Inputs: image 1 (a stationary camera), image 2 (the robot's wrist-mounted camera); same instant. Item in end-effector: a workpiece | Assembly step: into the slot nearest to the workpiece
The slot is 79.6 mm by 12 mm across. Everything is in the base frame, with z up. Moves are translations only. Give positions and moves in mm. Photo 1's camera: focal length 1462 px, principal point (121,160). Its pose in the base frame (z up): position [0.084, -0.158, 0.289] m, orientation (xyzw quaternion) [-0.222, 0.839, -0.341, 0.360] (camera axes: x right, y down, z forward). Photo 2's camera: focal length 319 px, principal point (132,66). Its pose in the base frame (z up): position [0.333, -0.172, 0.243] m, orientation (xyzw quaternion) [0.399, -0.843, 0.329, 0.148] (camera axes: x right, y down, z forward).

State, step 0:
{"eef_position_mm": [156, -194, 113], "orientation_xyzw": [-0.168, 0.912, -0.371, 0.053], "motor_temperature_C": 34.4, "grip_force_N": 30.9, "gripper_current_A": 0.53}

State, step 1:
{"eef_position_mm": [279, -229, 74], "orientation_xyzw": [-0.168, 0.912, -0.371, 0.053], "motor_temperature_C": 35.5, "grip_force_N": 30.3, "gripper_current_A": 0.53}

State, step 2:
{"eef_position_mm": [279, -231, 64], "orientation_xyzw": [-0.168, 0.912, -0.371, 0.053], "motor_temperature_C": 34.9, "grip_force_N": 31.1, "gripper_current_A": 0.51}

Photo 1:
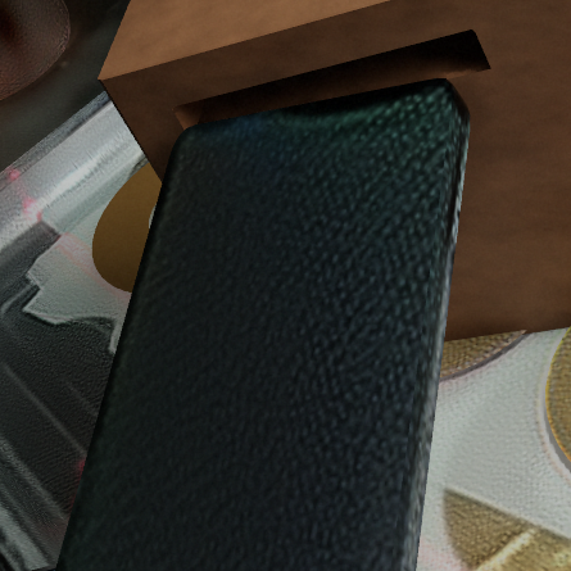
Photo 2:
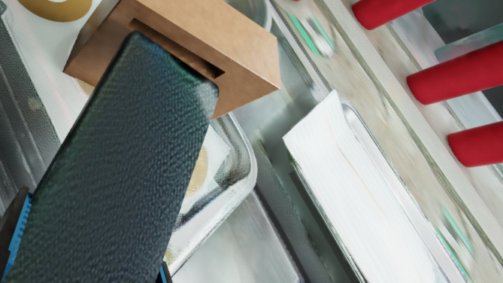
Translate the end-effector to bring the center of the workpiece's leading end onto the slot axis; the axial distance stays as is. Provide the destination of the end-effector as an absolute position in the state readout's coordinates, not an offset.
[279, -231, 64]

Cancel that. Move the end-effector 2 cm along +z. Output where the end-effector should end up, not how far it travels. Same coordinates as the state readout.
[279, -231, 84]

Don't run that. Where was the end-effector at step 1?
[279, -229, 74]

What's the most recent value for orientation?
[-0.168, 0.912, -0.371, 0.053]
